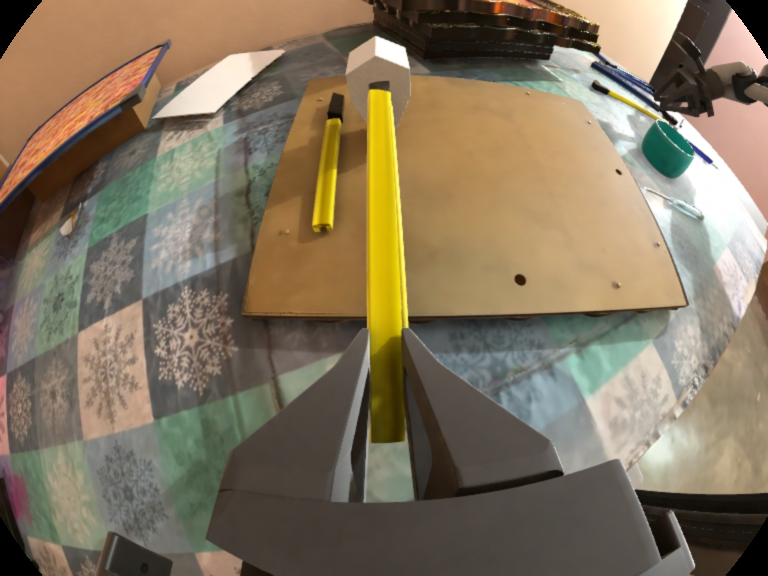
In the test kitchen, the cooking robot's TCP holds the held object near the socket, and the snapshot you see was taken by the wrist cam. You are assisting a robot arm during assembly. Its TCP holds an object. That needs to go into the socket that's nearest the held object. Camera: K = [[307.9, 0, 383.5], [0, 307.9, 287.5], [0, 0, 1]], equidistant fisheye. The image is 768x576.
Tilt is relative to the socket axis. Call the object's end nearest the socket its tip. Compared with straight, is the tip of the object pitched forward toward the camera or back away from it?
The tip is pitched forward toward the camera.
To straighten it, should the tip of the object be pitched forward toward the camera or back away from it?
The tip should be pitched back away from the camera.
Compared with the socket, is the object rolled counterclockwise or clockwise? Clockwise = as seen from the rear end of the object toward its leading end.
Clockwise
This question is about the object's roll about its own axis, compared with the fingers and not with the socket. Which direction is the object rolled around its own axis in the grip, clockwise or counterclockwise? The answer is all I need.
Clockwise
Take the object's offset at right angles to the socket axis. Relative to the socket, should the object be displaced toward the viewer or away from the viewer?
Away from the viewer
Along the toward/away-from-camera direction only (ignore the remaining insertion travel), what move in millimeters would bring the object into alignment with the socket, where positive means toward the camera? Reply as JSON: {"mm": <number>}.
{"mm": -8.3}
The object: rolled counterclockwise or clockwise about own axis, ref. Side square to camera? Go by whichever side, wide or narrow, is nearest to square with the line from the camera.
Clockwise
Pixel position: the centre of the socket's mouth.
(379, 86)
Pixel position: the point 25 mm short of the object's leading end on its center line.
(380, 120)
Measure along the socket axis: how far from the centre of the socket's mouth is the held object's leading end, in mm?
26.8 mm
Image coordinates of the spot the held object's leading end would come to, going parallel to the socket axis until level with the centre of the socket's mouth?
(378, 76)
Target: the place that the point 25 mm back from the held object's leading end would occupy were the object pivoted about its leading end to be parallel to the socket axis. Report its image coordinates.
(379, 115)
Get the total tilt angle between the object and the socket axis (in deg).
9.0
